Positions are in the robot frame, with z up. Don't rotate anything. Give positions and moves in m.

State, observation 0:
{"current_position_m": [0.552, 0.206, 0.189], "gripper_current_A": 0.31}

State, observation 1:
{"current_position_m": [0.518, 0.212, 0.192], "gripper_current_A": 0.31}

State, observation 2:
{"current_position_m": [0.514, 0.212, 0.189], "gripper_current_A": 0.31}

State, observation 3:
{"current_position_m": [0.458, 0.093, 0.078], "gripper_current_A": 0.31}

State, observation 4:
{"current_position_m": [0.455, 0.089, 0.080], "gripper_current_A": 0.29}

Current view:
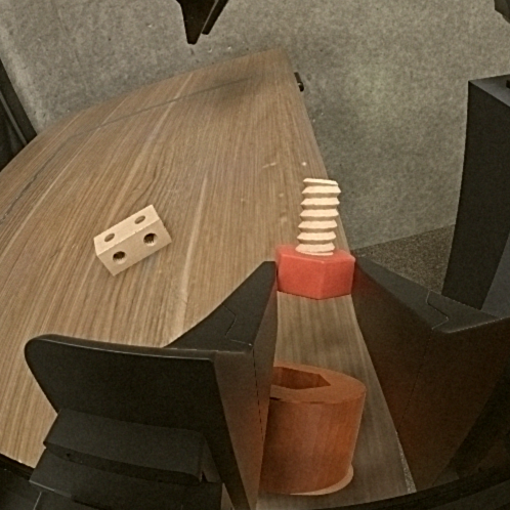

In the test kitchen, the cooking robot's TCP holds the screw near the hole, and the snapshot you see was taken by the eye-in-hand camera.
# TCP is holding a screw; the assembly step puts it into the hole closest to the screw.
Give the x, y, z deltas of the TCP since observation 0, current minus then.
[-0.097, -0.117, -0.109]
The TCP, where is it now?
[0.455, 0.089, 0.080]
